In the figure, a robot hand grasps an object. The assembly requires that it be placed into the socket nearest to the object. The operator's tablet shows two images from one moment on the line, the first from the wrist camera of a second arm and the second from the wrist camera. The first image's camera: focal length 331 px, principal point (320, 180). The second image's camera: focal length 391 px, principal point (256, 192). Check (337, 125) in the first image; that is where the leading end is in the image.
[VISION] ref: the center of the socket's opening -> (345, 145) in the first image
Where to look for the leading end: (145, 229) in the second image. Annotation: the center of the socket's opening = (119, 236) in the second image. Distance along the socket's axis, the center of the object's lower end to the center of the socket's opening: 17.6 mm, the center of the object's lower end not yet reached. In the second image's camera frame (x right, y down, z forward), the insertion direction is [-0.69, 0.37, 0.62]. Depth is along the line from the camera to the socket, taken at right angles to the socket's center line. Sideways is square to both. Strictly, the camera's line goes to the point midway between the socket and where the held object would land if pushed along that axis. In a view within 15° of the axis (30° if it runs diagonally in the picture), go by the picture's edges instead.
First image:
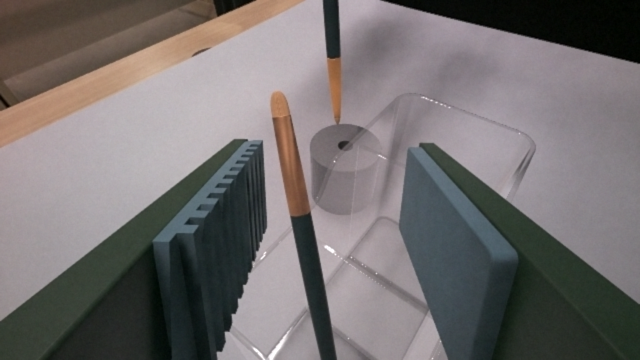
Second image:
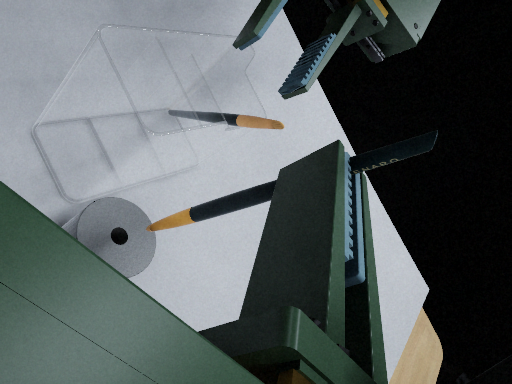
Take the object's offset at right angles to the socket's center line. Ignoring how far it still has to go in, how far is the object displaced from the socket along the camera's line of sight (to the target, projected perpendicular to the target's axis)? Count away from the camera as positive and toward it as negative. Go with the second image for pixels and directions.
+3.9 mm
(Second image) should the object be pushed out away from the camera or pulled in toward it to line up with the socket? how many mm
pulled in toward the camera, 3.9 mm
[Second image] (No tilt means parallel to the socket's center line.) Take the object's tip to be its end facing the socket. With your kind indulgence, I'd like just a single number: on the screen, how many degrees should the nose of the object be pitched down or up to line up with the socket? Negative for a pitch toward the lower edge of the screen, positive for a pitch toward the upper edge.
-8°
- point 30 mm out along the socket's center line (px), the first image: (348, 107)
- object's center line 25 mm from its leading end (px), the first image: (335, 86)
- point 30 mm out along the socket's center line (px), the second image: (148, 218)
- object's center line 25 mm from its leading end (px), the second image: (173, 221)
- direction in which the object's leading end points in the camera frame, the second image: [-0.73, 0.23, 0.64]
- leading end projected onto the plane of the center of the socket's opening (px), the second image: (129, 239)
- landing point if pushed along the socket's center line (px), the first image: (336, 147)
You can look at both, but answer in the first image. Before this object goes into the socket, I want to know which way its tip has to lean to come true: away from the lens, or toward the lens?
Away from the lens
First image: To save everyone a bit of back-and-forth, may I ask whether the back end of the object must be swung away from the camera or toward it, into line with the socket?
Toward
